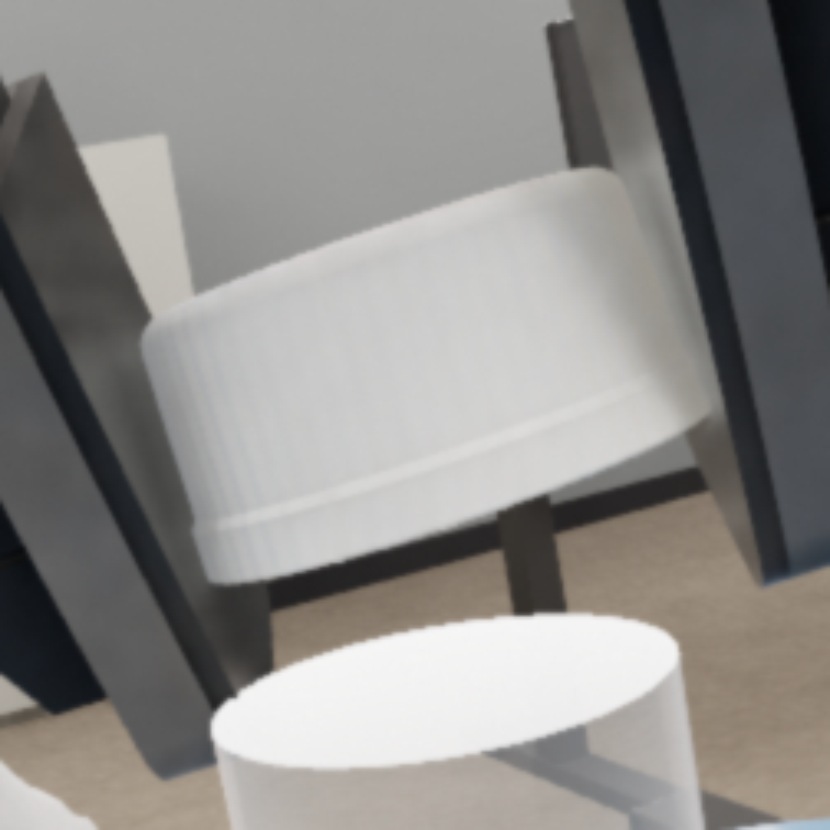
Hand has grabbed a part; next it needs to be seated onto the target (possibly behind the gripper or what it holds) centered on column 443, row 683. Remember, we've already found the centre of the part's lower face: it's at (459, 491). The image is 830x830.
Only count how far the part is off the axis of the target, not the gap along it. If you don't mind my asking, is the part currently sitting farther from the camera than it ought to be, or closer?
farther
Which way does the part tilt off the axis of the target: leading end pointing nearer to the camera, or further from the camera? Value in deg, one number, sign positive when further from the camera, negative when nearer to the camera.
-4
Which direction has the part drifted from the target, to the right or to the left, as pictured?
It has drifted to the right.
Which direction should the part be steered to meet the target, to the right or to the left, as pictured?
It should be steered to the left.
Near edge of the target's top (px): (452, 758)
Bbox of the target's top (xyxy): [210, 615, 676, 767]
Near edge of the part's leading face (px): (465, 523)
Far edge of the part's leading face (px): (454, 468)
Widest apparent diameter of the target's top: 475 px
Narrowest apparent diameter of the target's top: 132 px
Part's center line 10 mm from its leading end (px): (402, 326)
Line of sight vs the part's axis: 84°
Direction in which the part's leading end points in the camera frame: [0.32, 0.94, 0.10]
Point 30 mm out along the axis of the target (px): (344, 110)
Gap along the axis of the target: 8.2 mm
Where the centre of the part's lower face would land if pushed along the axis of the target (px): (482, 627)
